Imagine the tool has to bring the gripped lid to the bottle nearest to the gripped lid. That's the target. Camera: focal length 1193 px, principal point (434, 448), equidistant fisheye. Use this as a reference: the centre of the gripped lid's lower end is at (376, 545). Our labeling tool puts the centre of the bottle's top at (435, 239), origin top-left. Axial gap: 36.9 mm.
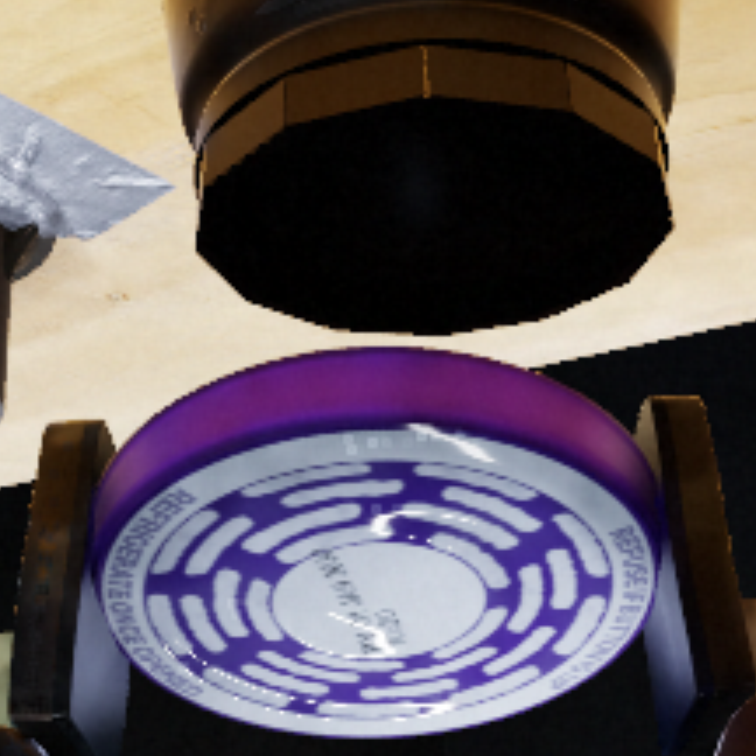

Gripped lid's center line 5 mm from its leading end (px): (378, 581)
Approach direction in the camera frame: [-0.05, -0.94, 0.33]
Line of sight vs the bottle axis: 60.9 degrees
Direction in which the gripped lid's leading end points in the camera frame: [-0.06, -0.76, 0.65]
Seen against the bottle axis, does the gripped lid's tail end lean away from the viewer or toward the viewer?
Toward
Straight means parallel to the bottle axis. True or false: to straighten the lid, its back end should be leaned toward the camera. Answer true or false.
false
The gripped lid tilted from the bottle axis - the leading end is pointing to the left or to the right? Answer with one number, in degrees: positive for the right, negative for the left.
-0.8
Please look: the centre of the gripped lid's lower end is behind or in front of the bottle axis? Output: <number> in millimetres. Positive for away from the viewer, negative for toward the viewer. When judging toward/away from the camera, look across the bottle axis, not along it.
6.2
